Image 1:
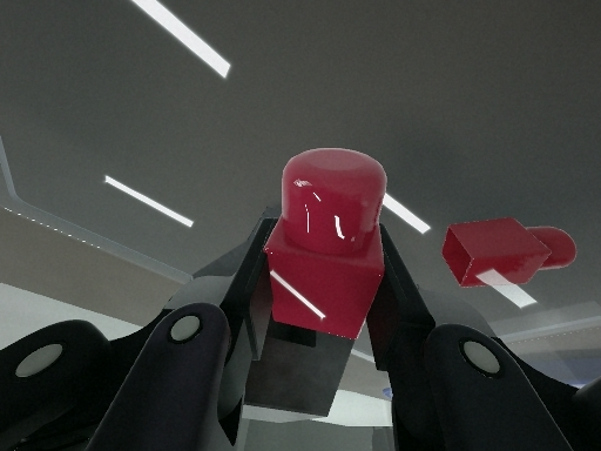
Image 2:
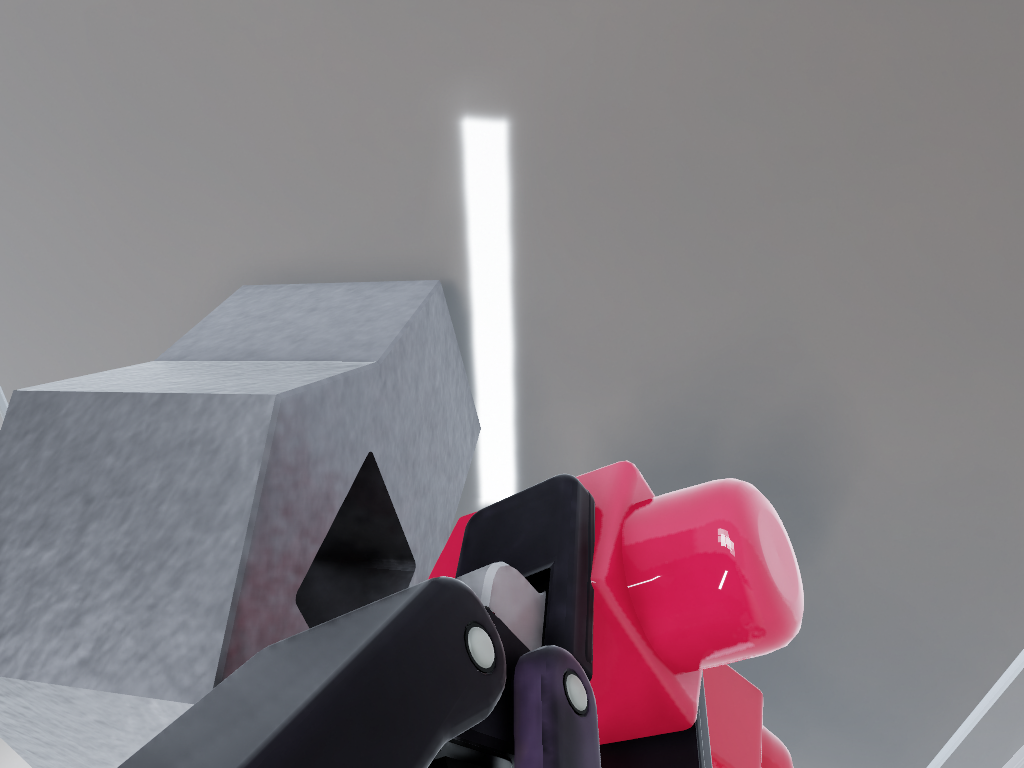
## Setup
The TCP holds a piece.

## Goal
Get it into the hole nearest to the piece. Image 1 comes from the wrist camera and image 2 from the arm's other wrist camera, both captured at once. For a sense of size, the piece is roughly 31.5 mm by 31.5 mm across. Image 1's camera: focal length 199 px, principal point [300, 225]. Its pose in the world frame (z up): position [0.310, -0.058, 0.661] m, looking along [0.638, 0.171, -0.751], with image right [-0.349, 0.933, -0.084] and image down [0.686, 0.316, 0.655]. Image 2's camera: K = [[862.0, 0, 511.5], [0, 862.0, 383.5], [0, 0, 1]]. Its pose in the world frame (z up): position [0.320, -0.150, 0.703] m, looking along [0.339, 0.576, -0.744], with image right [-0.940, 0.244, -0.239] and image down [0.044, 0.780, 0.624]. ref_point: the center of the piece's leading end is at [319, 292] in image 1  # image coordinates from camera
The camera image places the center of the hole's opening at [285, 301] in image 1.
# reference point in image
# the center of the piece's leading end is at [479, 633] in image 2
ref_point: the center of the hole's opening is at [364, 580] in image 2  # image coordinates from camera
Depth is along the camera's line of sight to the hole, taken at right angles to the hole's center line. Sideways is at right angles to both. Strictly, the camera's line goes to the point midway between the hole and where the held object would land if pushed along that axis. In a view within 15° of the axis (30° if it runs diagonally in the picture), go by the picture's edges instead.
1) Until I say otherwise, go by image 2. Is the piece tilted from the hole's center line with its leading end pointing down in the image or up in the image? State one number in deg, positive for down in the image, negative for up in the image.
16

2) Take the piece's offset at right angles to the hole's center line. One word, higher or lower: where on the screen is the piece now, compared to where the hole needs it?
lower

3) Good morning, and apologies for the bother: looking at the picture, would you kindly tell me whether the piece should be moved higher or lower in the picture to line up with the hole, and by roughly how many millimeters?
Higher, by 7.5 mm

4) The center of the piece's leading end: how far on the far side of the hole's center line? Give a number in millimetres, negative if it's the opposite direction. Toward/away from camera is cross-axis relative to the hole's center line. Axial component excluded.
4.0

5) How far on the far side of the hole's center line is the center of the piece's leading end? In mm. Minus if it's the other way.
4.0

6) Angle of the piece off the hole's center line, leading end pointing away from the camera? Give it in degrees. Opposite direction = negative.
19

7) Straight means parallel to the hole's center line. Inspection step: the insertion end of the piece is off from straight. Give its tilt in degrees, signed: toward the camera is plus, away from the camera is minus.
-19°

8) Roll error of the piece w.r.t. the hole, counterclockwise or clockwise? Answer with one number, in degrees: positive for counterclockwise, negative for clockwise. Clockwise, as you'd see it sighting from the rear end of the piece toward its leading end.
-10

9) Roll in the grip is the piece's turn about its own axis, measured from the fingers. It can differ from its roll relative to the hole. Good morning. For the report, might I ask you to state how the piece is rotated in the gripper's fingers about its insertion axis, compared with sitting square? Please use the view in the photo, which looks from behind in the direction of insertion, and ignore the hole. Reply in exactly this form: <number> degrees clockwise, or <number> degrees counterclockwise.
8 degrees clockwise

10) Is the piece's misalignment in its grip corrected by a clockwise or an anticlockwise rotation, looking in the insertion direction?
Anticlockwise
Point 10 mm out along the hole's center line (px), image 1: [293, 292]
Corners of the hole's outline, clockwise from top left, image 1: [259, 262], [316, 281], [316, 348], [240, 330]
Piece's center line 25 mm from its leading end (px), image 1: [324, 250]
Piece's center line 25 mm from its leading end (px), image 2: [596, 602]
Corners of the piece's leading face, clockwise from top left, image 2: [460, 514], [544, 630], [500, 765], [396, 636]
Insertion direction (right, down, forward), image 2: [-0.95, -0.01, 0.30]
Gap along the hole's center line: 22.3 mm
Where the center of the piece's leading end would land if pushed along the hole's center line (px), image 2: [368, 622]
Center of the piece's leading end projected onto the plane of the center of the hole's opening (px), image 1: [298, 313]
